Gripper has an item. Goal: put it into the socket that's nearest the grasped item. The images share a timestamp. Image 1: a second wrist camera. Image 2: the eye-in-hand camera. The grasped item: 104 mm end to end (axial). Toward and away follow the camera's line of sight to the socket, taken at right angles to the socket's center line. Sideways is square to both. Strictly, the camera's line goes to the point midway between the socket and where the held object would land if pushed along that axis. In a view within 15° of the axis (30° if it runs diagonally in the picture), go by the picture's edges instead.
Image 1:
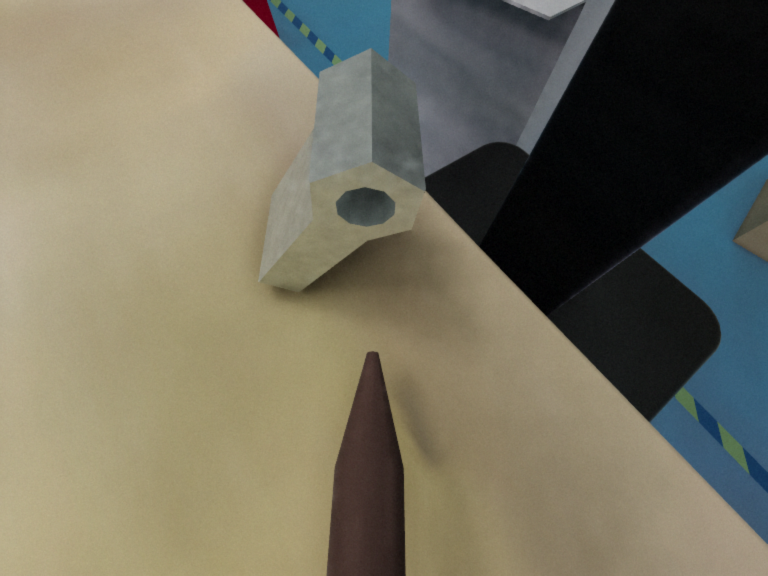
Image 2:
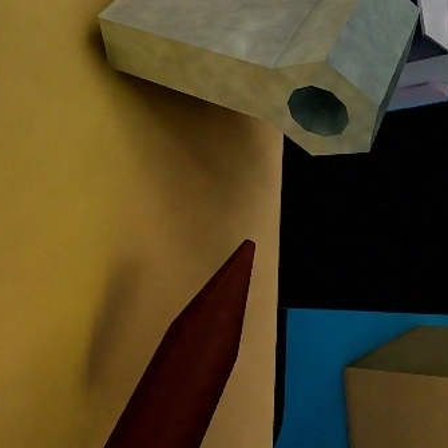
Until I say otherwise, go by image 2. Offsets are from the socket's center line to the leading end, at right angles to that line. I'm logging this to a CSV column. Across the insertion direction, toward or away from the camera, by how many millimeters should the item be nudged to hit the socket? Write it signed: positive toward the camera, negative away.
2
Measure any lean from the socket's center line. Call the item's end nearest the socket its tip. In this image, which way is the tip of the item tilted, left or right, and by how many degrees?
Left, 2.0 degrees
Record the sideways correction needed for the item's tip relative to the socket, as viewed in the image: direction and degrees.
Right, 2.0°
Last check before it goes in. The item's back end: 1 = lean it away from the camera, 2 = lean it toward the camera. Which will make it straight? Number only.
1
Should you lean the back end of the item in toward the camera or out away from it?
away
